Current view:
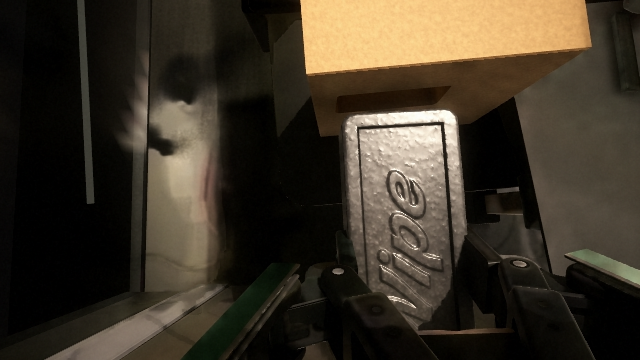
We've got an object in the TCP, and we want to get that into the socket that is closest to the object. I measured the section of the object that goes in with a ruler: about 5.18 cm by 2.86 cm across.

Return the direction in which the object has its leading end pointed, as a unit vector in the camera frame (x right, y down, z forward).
[-0.05, -0.99, 0.10]

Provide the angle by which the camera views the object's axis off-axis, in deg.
75°

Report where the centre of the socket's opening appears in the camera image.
(389, 100)

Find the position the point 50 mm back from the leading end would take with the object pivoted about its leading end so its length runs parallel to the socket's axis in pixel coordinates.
(403, 222)

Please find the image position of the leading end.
(392, 116)

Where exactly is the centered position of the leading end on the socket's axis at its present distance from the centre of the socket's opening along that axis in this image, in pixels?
(390, 118)

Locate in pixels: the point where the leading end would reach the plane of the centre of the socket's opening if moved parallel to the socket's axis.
(391, 98)

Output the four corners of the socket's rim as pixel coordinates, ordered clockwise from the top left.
(335, 96), (453, 85), (435, 104), (335, 113)

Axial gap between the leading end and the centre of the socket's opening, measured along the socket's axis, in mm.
8.8 mm

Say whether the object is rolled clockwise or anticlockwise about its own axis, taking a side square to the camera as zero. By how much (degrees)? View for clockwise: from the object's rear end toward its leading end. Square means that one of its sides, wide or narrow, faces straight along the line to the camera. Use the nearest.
clockwise, 10°

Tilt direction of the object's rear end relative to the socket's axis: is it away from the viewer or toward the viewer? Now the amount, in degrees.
toward, 1°

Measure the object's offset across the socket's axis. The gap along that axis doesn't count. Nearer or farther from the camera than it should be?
nearer

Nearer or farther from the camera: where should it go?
farther

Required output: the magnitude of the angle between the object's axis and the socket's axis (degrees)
2°
